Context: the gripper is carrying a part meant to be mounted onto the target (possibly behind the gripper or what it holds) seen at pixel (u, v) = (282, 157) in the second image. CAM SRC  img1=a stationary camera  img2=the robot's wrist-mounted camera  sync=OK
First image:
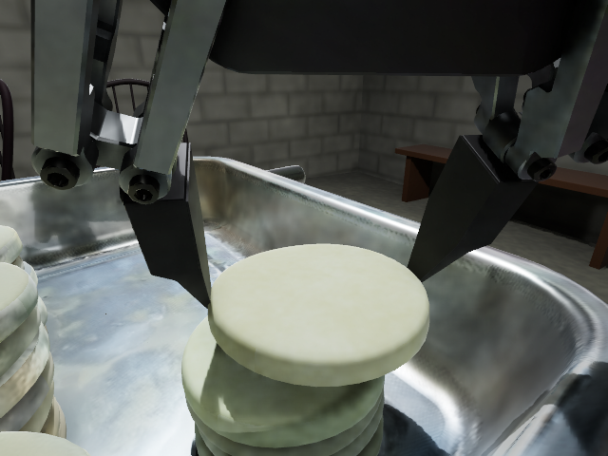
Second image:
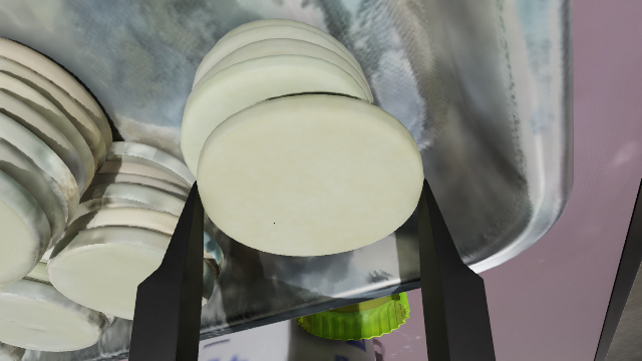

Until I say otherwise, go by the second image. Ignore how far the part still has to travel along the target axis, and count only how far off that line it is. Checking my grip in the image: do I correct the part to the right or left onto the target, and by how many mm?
Left, 10.9 mm

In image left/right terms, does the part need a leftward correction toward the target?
Yes
